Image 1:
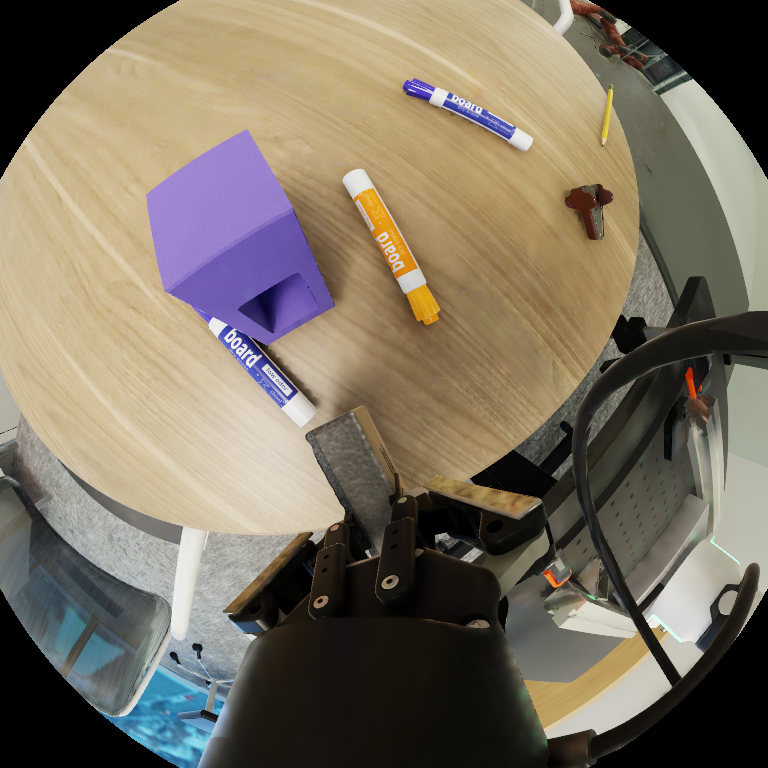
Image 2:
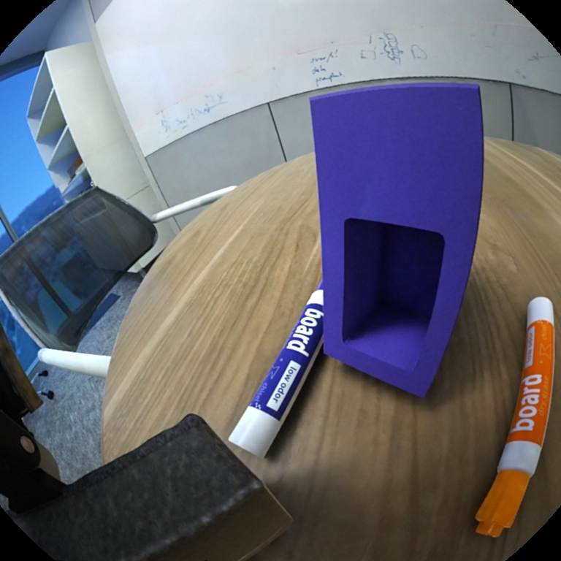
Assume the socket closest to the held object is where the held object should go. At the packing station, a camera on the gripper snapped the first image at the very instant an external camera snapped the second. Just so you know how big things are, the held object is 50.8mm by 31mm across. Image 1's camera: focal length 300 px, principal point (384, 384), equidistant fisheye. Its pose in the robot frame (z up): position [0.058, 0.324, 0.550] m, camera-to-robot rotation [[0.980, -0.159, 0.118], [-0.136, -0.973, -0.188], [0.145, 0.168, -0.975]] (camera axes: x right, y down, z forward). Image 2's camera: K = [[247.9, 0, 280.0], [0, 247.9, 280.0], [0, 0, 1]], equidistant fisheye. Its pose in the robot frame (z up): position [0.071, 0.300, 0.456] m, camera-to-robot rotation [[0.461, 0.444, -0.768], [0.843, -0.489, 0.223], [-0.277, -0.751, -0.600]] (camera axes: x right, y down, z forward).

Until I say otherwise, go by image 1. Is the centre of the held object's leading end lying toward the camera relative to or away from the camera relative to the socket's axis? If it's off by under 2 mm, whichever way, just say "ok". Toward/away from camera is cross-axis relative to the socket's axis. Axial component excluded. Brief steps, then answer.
Image 1: leading end at (337, 417), socket at (284, 307)
Image 2: leading end at (251, 477), socket at (385, 302)
Let g be the gap along the axis, d the offset away from image 1's camera, and s the offset to the right in image 1
s ≈ -2.0 mm
In image 1 it looks 70.2 mm out along the axis: 0.91 g + 0.41 d = 70.2
In image 2 it looks 63.6 mm out along the axis: 0.6 g + 0.76 d - 0.25 s = 63.6
Solving: g = 61.7 mm, d = 34.3 mm
Final answer: Away
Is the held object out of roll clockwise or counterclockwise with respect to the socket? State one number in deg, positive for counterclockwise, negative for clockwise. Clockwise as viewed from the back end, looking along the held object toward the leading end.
+5
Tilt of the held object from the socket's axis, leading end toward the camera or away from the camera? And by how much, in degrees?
1° toward
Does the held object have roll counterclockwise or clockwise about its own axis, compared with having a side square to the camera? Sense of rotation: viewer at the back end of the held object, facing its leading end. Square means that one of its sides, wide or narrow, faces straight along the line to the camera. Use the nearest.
Counterclockwise
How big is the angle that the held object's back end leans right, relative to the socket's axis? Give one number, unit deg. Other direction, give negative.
-3
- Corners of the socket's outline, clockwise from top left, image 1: (235, 309), (299, 270), (320, 307), (273, 334)
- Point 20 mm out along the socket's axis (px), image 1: (300, 340)
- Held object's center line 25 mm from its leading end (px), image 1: (356, 454)
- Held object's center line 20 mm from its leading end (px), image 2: (201, 513)
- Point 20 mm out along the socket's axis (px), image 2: (356, 336)
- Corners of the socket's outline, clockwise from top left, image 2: (343, 216), (447, 234), (413, 373), (341, 343)
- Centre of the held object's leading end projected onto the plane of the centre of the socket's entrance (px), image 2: (359, 364)
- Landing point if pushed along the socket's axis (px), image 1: (290, 329)
